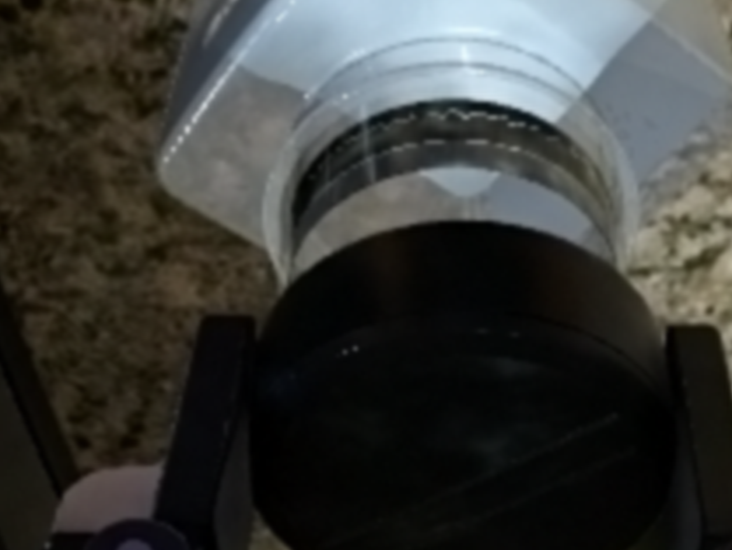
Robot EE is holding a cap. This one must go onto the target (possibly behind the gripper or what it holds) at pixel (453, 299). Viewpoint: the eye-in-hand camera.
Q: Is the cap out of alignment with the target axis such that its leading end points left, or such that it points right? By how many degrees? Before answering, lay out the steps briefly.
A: Leading end at (460, 373)
10 mm back along its center line: (461, 429)
If it were straight, that would be at (462, 428)
The difference has a component of 1.2 px left
At about 7.78 px/mm, that's 1.2 / 7.78 = 0.2 mm
Its tail end leans asin(0.2 / 10) = 1° that way, so its leading end points right
=> 1° right
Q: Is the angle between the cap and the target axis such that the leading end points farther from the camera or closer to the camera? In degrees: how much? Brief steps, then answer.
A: If it were straight, the cap would be seen about 46° from end-on
It's seen about 46° from end-on
Its tail end leans 46 - 46 = 0°
=> 0°
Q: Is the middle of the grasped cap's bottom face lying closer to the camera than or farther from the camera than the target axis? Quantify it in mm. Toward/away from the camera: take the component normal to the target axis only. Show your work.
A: Leading end at (460, 373), target at (453, 299)
Gap along the axis ≈ 11.2 mm
Pushed straight on, it lands at (458, 316)
Its miss has a component of 16.7 px farther from the camera
Scale that way ≈ 5.25 px/mm
Offset = 16.7 / 5.25 = 3.2 mm
=> 3.2 mm farther
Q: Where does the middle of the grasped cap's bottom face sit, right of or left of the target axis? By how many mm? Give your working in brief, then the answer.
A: Leading end at (460, 373), target at (453, 299)
Gap along the axis ≈ 11.2 mm
Pushed straight on, it lands at (458, 316)
Its miss has a component of 4.5 px right
Scale that way ≈ 7.19 px/mm
Offset = 4.5 / 7.19 = 0.6 mm
=> 0.6 mm right
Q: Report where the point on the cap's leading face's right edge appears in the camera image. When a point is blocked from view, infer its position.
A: (663, 367)
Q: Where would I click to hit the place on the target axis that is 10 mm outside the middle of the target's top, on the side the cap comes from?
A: (455, 350)
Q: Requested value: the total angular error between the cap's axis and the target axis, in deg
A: 1
